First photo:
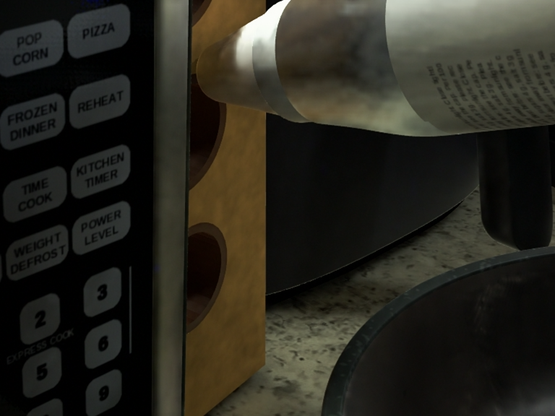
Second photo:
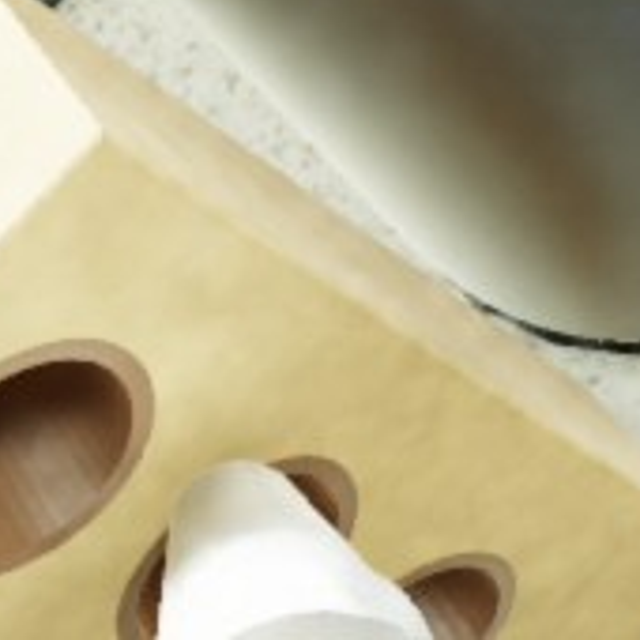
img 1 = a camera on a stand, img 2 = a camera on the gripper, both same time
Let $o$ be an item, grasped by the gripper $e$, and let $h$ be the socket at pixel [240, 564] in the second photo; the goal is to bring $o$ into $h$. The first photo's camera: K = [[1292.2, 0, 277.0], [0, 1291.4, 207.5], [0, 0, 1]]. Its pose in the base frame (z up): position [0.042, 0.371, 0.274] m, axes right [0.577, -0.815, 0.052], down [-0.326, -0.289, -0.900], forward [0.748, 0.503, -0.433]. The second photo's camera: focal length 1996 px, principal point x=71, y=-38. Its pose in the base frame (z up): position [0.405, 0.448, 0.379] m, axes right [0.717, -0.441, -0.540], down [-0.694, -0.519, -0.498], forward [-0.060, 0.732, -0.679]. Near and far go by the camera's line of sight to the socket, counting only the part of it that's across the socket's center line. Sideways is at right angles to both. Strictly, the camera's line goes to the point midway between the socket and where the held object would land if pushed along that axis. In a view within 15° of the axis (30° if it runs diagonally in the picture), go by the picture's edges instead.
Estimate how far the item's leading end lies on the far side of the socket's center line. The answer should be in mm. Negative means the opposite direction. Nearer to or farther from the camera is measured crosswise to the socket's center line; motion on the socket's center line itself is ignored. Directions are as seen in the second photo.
-21.0

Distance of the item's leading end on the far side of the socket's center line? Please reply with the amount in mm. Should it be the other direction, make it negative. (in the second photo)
-21.0

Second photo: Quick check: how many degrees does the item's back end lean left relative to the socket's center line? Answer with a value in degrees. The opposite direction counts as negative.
+11

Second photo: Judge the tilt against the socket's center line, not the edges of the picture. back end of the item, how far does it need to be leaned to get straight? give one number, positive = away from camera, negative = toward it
+20°

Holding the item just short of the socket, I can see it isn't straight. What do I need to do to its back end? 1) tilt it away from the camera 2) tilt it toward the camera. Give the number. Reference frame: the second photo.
1

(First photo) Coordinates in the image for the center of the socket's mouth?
x=185, y=135

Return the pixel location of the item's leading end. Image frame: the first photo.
x=213, y=73

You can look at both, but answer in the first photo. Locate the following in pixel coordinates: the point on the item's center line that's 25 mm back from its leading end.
x=269, y=64

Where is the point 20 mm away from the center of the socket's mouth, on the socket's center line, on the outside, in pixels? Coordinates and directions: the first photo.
x=235, y=151

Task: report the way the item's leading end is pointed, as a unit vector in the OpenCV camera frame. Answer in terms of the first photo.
[-0.71, 0.04, 0.70]

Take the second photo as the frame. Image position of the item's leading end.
x=230, y=504

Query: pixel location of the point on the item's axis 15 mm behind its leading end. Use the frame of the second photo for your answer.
x=253, y=572

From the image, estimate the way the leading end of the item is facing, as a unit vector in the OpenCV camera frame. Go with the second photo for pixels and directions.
[-0.13, -0.36, 0.92]

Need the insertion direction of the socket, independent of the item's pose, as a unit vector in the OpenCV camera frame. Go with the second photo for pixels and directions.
[-0.44, -0.52, 0.73]

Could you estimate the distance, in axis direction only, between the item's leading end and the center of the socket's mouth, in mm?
4.0

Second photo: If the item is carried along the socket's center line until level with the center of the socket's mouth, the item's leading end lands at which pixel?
x=216, y=485

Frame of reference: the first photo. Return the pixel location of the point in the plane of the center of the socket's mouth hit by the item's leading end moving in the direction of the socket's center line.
x=203, y=70
